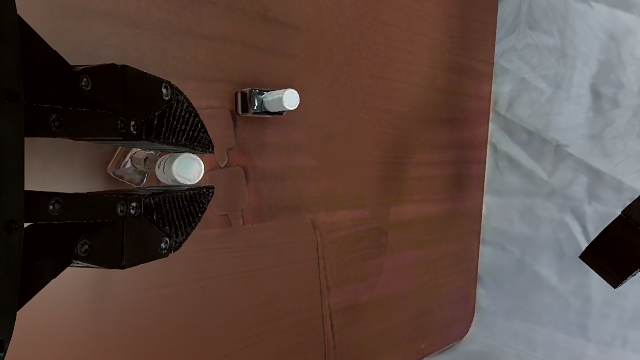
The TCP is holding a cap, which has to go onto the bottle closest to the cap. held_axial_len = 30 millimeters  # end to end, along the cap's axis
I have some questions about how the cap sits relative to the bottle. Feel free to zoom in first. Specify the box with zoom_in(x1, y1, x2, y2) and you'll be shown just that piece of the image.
zoom_in(110, 130, 210, 230)
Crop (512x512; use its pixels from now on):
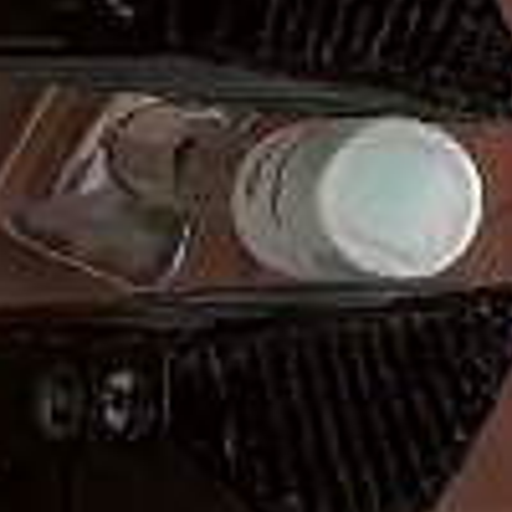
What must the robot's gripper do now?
Tilt the cap's back end 5° down in the image, pivoting on its leading end. Shift the cap 1.9 mm left and 1.7 mm up in the image. Then slide it straight on.
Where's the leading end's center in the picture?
(312, 201)
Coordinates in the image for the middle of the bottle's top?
(211, 165)
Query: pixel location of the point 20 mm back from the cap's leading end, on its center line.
(369, 200)
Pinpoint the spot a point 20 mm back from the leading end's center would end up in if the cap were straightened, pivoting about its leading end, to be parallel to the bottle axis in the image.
(371, 218)
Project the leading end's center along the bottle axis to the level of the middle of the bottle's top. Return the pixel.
(229, 179)
